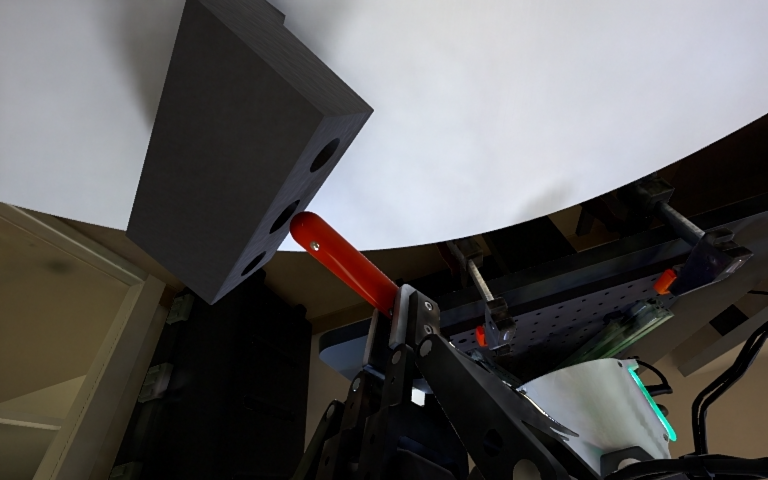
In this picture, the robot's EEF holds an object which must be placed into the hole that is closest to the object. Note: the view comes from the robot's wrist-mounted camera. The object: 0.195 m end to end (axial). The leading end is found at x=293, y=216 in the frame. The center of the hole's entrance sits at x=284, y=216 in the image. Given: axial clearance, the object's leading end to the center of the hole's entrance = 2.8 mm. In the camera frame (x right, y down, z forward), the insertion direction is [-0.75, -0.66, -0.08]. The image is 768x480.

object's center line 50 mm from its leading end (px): x=369, y=282
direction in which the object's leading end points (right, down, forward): [-0.75, -0.66, -0.09]
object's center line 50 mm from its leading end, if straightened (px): x=369, y=282
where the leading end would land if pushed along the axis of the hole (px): x=289, y=213
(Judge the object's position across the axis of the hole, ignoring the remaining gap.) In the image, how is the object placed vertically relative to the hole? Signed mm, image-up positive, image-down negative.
+2.9 mm
